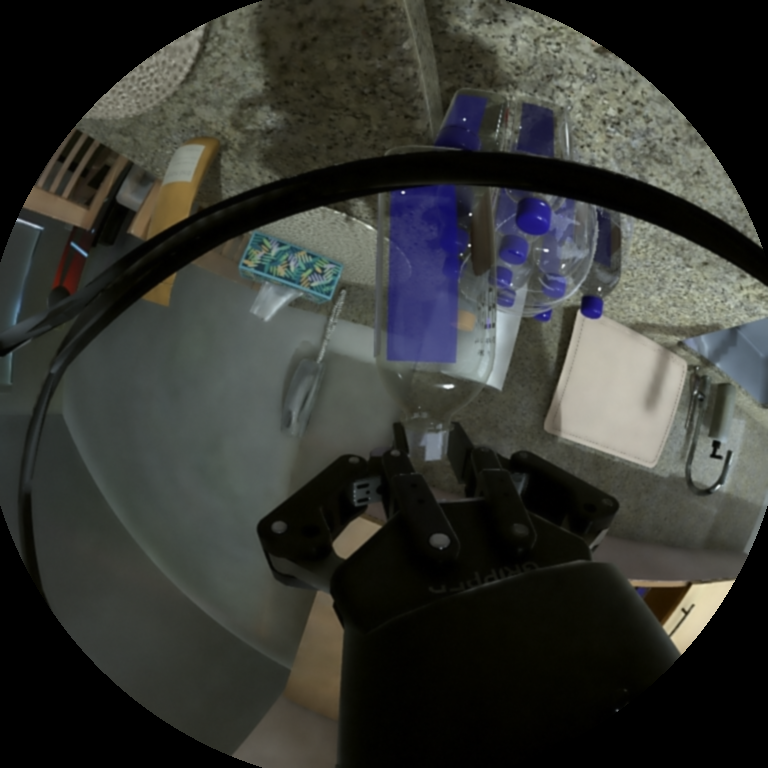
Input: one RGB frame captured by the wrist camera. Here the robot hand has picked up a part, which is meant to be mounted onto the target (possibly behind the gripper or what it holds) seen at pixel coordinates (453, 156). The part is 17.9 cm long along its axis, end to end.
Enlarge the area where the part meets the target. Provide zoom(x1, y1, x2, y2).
zoom(270, 30, 490, 250)
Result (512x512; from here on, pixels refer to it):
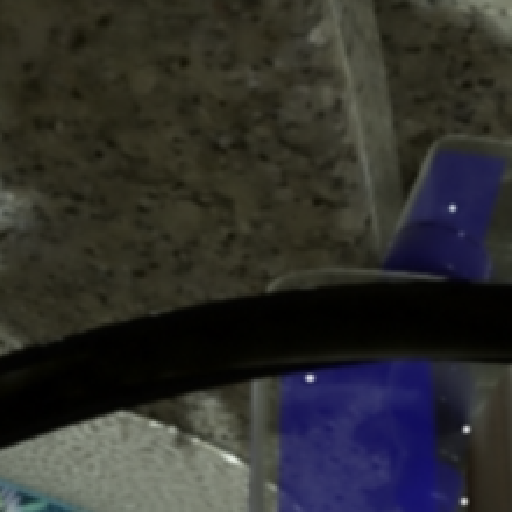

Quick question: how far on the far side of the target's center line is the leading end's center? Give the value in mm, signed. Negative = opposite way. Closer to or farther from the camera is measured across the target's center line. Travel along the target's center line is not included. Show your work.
Leading end at (375, 325), target at (427, 294)
Gap along the axis ≈ 19.6 mm
Pushed straight on, it lands at (391, 283)
Its miss has a component of 1.1 px away from the camera
Scale that way ≈ 2.26 px/mm
Offset = 1.1 / 2.26 = 0.5 mm
Answer: 0.5

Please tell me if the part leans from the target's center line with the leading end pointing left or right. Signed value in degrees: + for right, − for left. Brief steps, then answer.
Leading end at (375, 325)
50 mm back along its center line: (379, 481)
If it were straight, that would be at (324, 462)
The difference has a component of 58.6 px right
At about 4.08 px/mm, that's 58.6 / 4.08 = 14.4 mm
Its rear end leans asin(14.4 / 50) = 17° that way, so its leading end points left
Answer: -17

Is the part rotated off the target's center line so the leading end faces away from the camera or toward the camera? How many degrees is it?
6° toward

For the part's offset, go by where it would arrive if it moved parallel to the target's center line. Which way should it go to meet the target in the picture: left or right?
Right

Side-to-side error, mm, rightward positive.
-10.6 mm

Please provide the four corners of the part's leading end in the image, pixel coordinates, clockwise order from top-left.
(274, 264), (493, 281), (451, 378), (281, 368)

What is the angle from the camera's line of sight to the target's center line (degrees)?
43

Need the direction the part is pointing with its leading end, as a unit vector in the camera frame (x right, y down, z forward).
[0.03, -0.99, -0.15]
